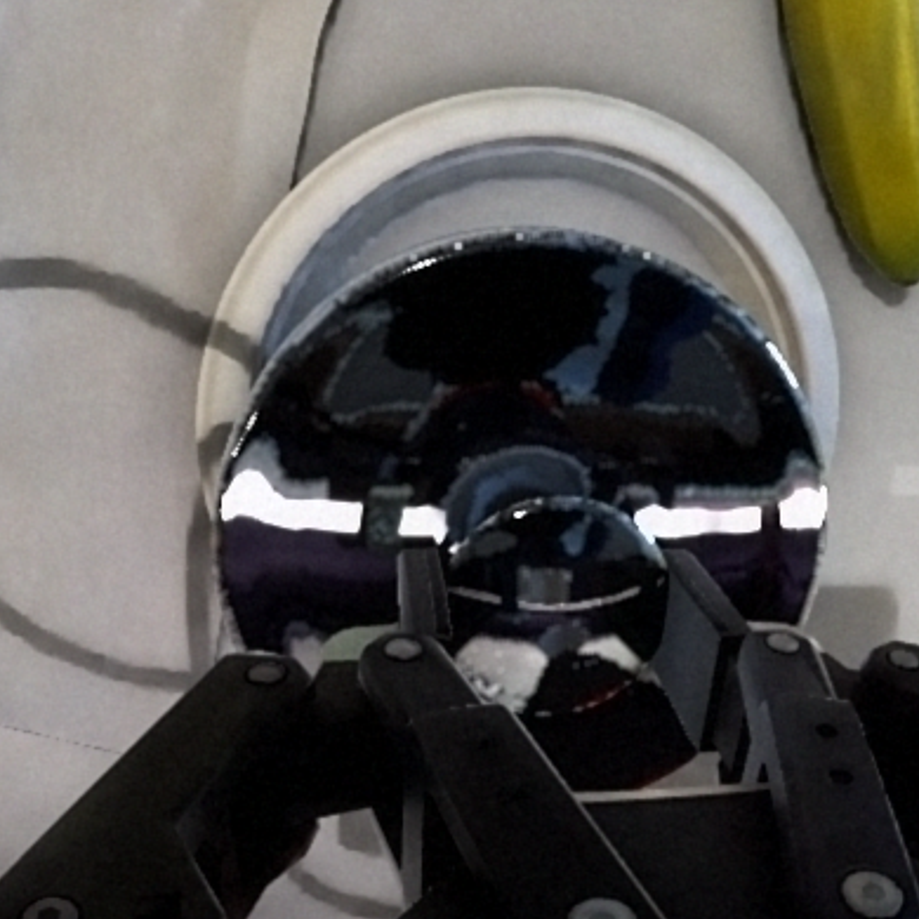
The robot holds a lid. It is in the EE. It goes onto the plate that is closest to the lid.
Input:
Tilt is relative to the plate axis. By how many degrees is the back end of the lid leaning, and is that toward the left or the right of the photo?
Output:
5°, toward the left.

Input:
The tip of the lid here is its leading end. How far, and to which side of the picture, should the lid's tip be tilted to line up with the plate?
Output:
5° to the left

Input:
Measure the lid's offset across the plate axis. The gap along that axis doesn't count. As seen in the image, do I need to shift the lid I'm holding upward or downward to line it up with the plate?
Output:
upward

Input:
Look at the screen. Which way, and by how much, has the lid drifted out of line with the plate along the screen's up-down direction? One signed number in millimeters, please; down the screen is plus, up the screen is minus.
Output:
+20 mm

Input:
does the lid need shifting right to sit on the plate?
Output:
yes

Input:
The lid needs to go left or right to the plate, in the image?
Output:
Right
